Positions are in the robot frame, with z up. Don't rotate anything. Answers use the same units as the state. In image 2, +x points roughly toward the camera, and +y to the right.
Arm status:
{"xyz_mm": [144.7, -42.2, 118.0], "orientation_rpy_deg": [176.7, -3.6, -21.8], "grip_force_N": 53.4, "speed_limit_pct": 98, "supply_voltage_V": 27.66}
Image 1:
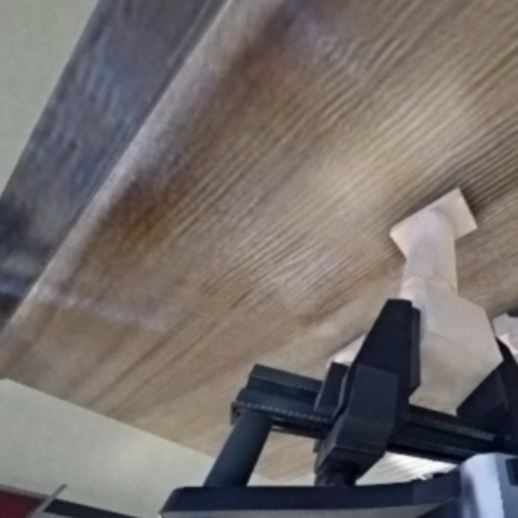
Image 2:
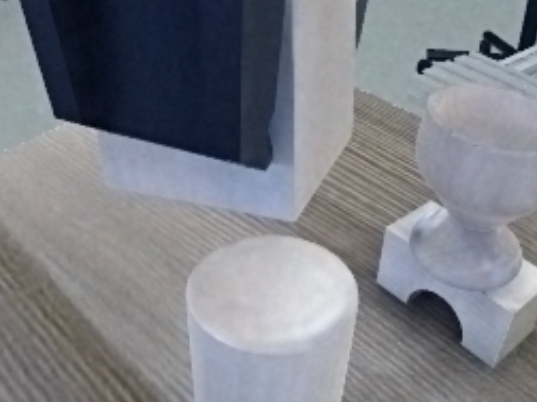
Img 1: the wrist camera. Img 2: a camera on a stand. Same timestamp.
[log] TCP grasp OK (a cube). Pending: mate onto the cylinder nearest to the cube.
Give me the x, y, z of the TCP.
[144.7, -42.2, 118.0]
